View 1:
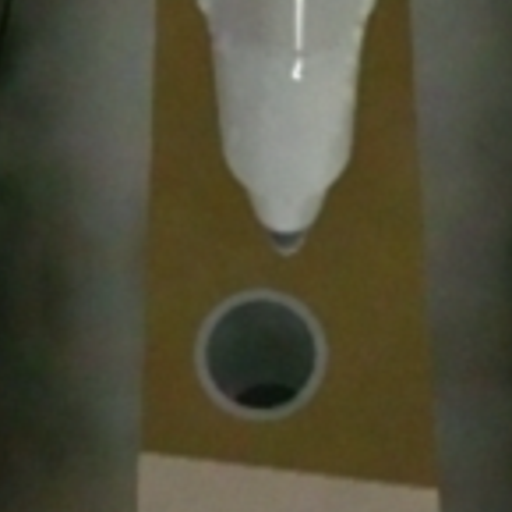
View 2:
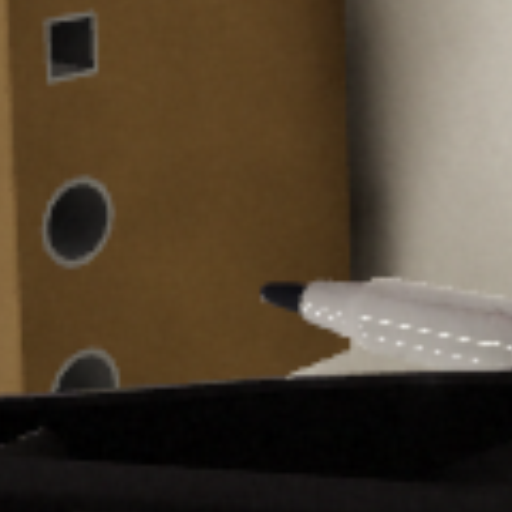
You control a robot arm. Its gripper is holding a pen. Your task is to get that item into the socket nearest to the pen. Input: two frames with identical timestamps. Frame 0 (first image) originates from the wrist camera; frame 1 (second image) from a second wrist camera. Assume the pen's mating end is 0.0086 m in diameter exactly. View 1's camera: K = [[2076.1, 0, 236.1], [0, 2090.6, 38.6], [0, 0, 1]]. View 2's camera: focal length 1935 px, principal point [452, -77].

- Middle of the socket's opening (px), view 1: [260, 353]
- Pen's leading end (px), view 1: [287, 244]
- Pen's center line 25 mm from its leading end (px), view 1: [286, 74]
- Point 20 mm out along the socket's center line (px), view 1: [253, 288]
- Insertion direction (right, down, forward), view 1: [0.04, 0.38, 0.92]
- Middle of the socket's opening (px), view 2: [78, 221]
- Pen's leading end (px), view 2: [262, 290]
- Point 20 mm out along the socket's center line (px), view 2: [191, 250]
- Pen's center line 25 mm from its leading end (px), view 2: [449, 329]
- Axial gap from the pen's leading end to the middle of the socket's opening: 31.0 mm
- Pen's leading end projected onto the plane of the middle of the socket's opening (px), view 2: [81, 242]
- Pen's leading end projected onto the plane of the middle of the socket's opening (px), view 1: [293, 353]
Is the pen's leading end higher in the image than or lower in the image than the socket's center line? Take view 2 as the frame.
Lower
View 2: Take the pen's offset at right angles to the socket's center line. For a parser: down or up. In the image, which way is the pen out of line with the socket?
down
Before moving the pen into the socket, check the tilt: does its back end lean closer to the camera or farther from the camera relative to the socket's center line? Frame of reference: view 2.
Farther
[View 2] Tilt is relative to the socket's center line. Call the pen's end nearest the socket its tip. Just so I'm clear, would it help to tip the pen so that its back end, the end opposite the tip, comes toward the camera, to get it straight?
Yes
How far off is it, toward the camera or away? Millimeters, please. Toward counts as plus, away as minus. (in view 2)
-1.5 mm
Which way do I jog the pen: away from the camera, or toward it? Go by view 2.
toward
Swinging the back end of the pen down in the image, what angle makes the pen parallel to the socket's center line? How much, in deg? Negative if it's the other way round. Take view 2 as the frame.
3
